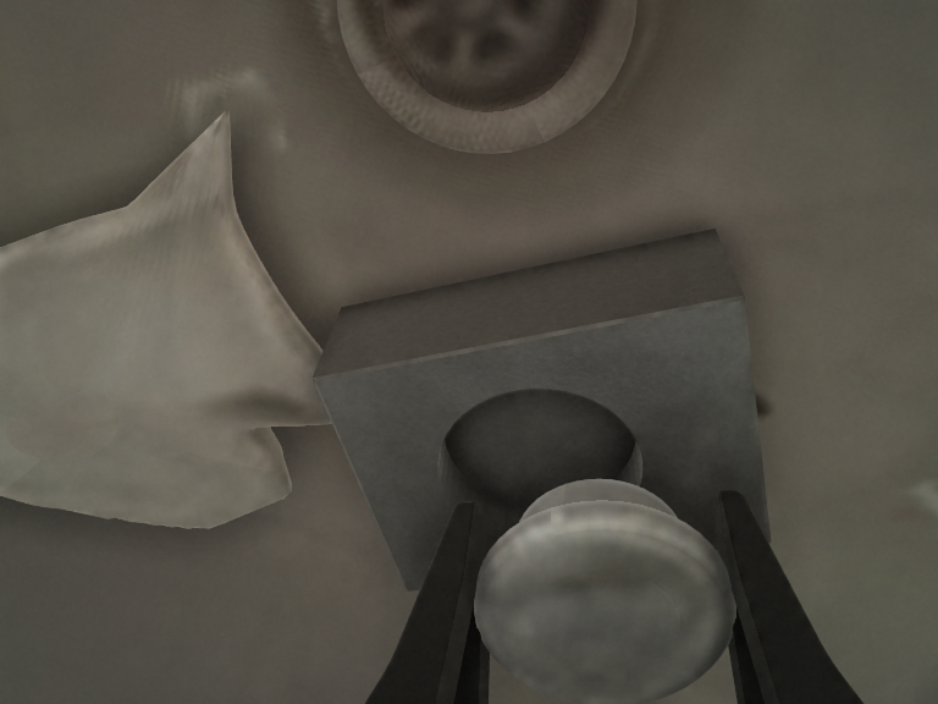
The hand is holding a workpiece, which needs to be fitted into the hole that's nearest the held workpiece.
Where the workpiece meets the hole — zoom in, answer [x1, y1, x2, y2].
[260, 124, 840, 704]
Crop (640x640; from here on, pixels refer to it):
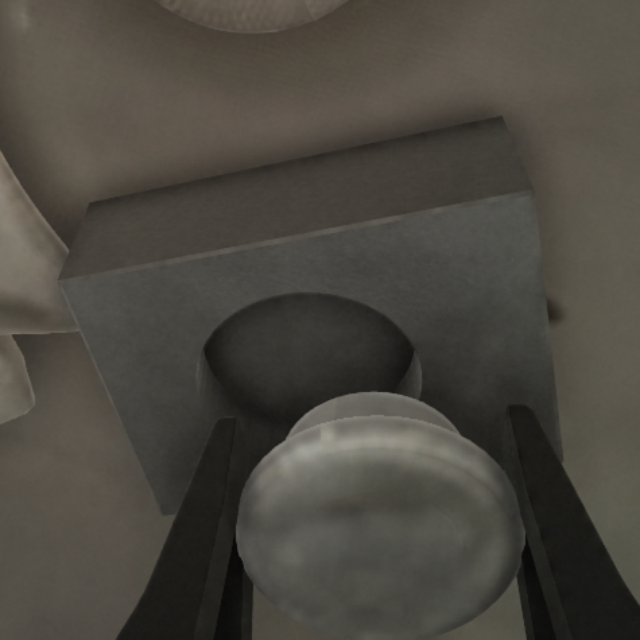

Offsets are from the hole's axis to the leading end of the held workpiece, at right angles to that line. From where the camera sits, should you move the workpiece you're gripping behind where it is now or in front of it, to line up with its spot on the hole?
In front

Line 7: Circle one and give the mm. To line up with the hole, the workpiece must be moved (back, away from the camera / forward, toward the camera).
Forward, toward the camera, 9.3 mm

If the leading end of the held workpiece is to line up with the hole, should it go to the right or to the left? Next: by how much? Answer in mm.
left, 10.2 mm

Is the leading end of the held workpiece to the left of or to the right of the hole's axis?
right

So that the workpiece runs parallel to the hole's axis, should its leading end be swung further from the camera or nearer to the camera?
nearer

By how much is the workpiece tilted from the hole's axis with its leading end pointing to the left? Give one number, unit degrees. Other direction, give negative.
-1
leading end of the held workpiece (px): [373, 466]
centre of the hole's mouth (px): [307, 384]
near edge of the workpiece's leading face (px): [372, 390]
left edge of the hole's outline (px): [196, 387]
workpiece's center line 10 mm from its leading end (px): [376, 511]
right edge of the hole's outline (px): [422, 381]
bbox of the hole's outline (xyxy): [195, 292, 421, 464]
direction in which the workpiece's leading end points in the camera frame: [0.10, -0.48, 0.87]
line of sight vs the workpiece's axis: 42°
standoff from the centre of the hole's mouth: 9.7 mm
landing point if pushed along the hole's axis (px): [370, 424]
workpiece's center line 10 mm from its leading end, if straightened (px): [377, 514]
